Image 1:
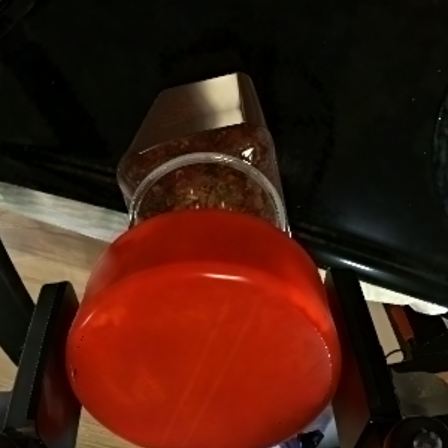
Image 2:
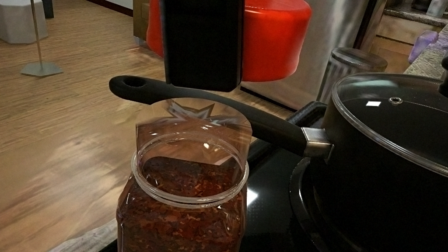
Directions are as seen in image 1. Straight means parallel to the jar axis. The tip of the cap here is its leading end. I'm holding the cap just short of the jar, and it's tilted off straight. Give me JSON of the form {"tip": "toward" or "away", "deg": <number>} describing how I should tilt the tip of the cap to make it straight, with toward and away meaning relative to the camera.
{"tip": "toward", "deg": 2}
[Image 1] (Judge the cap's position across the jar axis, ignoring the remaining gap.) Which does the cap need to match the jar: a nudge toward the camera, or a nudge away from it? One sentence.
It needs a nudge away from the camera.
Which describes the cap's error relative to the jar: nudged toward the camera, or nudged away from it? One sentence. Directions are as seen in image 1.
It's nudged toward the camera.
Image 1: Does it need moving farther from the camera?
Yes.
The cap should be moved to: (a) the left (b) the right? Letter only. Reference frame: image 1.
a
